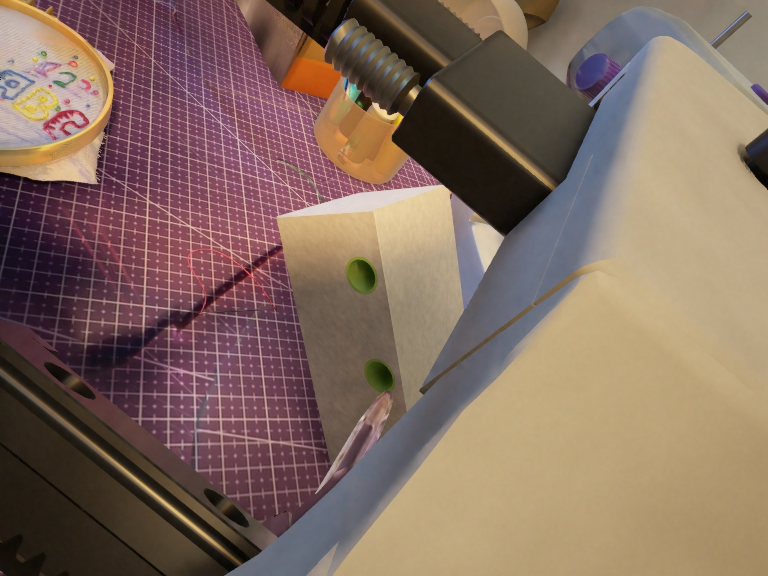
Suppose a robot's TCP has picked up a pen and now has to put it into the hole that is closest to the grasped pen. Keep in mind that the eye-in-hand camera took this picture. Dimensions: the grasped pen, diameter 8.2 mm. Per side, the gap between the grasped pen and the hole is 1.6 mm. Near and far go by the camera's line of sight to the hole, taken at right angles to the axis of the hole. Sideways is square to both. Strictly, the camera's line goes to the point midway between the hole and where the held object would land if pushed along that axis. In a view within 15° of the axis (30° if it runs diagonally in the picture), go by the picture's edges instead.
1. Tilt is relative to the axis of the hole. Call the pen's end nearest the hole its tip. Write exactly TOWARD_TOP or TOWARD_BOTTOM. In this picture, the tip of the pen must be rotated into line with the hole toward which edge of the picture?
TOWARD_BOTTOM
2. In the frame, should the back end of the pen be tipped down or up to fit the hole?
up
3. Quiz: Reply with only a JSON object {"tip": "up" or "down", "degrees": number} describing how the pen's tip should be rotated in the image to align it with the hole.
{"tip": "down", "degrees": 14.6}
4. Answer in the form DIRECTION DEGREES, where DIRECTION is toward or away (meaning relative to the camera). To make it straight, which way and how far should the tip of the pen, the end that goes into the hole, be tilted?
toward 1.5
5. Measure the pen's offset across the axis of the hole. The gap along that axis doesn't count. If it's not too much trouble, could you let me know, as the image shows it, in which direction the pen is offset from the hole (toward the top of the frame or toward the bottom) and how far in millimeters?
Toward the bottom of the frame, 6.7 mm
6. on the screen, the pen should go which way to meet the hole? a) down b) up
b
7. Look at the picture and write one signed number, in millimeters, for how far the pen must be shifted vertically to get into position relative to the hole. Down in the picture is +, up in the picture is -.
-6.7 mm
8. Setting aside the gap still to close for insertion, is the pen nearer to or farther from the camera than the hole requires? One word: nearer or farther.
nearer
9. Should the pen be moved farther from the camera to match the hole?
Yes
